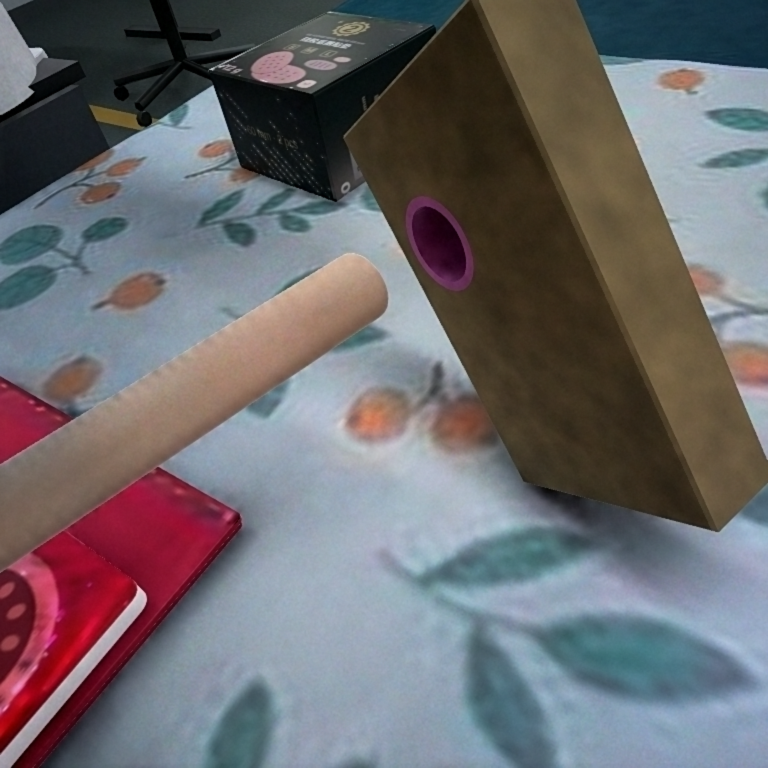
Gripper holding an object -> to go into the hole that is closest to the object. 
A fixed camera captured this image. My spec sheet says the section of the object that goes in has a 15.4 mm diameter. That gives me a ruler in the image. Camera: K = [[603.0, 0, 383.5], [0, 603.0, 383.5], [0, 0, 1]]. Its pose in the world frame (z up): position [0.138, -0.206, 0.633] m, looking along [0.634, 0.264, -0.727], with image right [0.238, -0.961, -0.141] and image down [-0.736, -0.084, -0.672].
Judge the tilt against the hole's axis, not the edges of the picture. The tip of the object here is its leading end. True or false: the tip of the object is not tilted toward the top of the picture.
False

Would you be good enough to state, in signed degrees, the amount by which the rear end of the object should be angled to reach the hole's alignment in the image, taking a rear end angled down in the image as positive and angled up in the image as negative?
-2°

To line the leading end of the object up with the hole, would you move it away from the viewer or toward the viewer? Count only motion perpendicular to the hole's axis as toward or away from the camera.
Away

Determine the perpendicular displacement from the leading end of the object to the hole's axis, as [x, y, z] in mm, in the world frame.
[1.6, 2.0, -3.5]

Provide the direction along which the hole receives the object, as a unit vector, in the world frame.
[0.78, -0.62, 0.00]

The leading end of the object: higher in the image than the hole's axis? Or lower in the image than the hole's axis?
Higher

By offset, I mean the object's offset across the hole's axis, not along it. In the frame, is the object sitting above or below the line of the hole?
Above
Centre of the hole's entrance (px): (438,245)
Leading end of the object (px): (375,277)
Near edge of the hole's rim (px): (457,233)
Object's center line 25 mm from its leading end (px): (281,337)
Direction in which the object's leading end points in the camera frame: [0.76, -0.55, 0.34]
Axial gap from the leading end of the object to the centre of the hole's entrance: 20 mm
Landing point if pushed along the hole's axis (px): (444,236)
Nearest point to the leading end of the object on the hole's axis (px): (371,284)
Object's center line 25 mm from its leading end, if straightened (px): (279,334)
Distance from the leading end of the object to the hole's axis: 4 mm
